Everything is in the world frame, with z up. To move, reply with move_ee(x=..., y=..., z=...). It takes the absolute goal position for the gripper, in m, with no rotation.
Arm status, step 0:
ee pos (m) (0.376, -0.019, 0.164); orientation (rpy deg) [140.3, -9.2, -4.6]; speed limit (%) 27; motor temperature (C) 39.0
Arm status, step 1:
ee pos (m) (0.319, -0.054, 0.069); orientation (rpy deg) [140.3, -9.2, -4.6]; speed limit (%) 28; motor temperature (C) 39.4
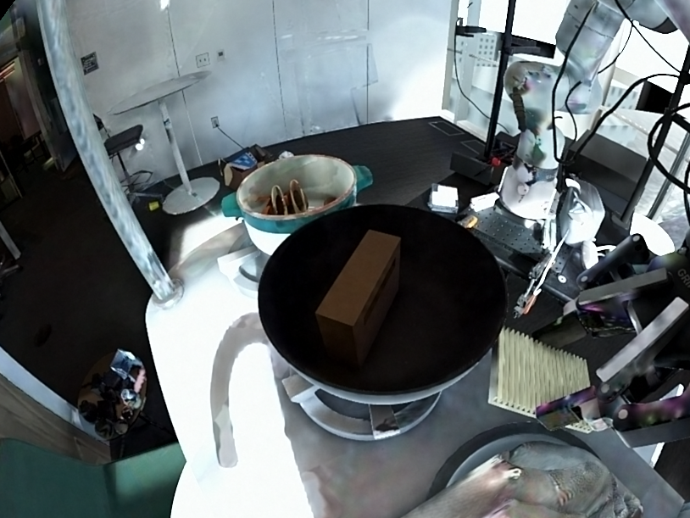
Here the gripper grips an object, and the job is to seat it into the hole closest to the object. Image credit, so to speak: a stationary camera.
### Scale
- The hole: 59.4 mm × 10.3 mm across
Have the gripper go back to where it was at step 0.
move_ee(x=0.376, y=-0.019, z=0.164)
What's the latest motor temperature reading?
39.4 C
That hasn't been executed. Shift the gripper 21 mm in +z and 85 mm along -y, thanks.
move_ee(x=0.319, y=-0.139, z=0.090)
